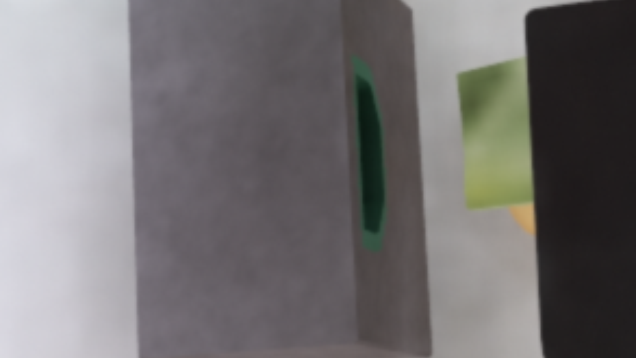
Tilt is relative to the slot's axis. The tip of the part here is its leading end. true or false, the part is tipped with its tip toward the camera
false

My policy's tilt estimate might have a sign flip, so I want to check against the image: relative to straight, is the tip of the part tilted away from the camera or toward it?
The tip is tilted away from the camera.

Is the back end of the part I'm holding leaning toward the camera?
Yes.
